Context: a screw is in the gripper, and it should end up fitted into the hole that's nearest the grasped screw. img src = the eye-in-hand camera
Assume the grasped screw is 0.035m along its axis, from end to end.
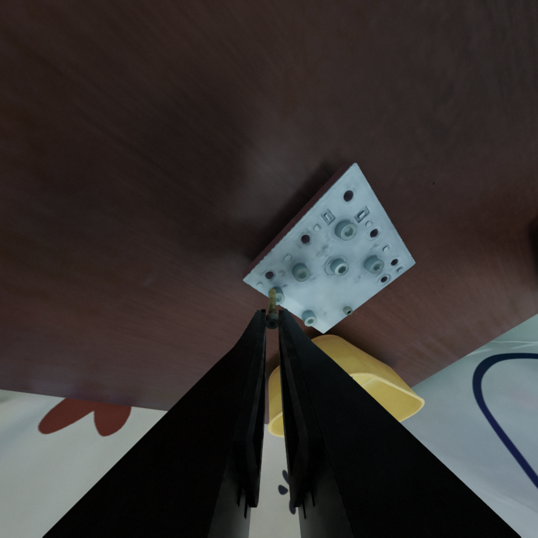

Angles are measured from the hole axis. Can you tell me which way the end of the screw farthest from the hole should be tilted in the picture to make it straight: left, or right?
Right
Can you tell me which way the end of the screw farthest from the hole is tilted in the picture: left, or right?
Left
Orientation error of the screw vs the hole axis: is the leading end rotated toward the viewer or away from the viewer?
Away
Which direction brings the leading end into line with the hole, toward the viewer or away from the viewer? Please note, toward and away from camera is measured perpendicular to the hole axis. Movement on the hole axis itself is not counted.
Toward
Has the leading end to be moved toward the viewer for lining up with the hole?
Yes
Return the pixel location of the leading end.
(272, 290)
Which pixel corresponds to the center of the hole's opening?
(269, 275)
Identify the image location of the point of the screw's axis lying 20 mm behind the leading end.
(272, 307)
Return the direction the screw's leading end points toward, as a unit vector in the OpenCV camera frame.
[0.02, -0.44, 0.90]
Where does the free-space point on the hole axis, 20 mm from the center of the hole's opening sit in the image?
(274, 290)
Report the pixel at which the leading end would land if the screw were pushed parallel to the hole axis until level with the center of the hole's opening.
(270, 282)
